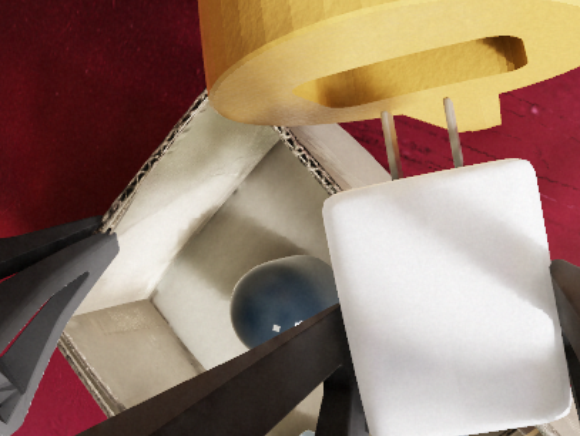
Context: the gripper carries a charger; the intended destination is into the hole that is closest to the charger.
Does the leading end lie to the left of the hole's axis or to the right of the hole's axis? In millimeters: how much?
left, 0.7 mm

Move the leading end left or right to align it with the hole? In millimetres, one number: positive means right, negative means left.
0.7

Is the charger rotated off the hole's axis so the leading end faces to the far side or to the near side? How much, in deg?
0 degrees

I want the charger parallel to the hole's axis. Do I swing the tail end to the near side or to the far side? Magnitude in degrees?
0 degrees

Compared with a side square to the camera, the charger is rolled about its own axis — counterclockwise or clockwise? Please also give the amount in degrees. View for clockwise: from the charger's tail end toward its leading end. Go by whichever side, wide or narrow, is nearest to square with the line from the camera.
counterclockwise, 8 degrees

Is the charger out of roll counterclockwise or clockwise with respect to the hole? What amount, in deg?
clockwise, 4 degrees

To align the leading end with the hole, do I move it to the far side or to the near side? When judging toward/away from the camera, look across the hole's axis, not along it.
far side
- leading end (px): (416, 105)
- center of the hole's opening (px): (414, 74)
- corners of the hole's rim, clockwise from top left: (280, 89), (520, 30), (529, 68), (338, 111)
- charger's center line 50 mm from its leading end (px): (461, 348)
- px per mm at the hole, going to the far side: 1.2
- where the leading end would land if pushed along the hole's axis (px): (410, 72)
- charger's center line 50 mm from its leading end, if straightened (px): (461, 348)
